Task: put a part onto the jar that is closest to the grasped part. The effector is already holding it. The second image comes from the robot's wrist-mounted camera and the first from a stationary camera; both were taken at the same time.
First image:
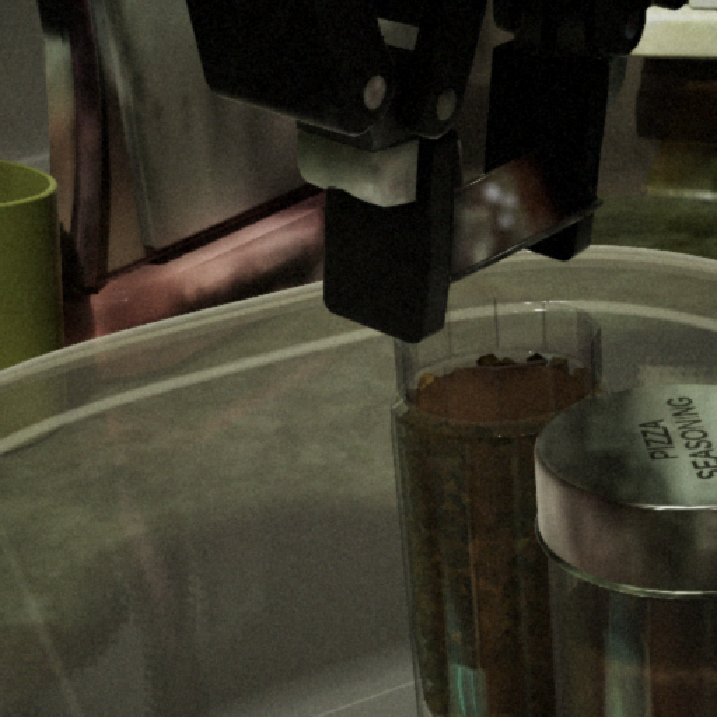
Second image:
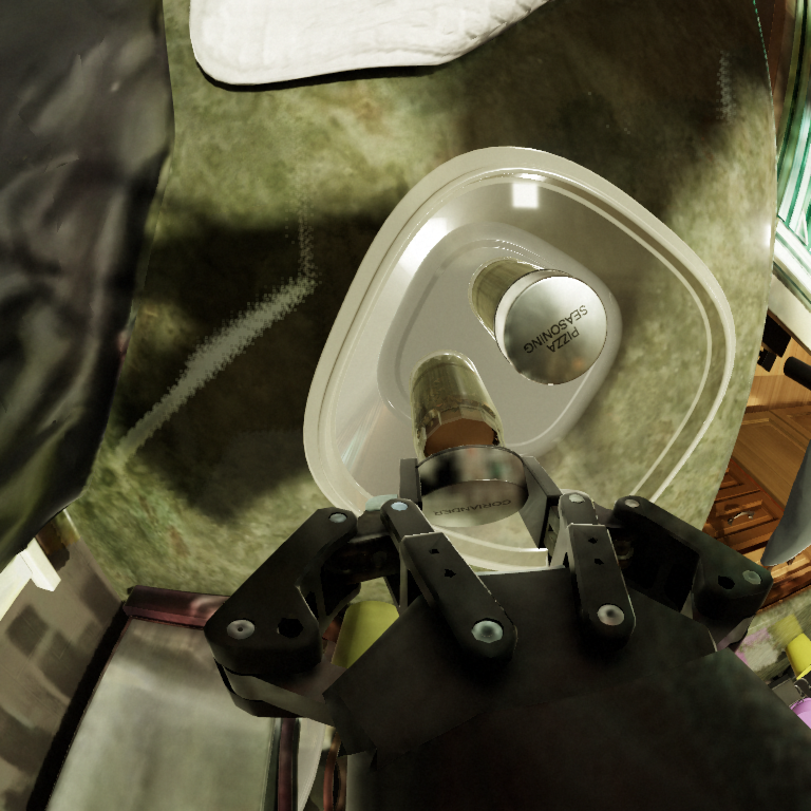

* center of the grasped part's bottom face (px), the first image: (491, 260)
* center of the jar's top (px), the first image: (496, 330)
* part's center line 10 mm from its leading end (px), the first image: (467, 210)
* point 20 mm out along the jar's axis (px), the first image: (489, 225)
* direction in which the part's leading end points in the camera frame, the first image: [0.43, 0.90, 0.05]
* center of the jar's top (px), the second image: (463, 455)
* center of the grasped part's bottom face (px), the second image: (468, 473)
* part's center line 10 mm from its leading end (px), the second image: (470, 496)
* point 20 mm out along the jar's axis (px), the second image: (470, 483)
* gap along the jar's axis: 13.4 mm
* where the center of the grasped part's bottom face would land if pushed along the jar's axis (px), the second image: (463, 455)
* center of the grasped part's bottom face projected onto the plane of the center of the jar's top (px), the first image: (496, 330)

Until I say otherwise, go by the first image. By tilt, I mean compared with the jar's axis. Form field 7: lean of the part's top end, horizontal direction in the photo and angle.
Left, 22°

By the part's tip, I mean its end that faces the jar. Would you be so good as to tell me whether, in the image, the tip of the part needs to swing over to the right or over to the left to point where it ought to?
It needs to swing 22° over to the left.

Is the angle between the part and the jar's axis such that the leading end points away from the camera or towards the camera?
towards

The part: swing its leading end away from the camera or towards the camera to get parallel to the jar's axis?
away

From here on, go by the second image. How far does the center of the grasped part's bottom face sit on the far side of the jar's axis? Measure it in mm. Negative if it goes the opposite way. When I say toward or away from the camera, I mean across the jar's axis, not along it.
0.1
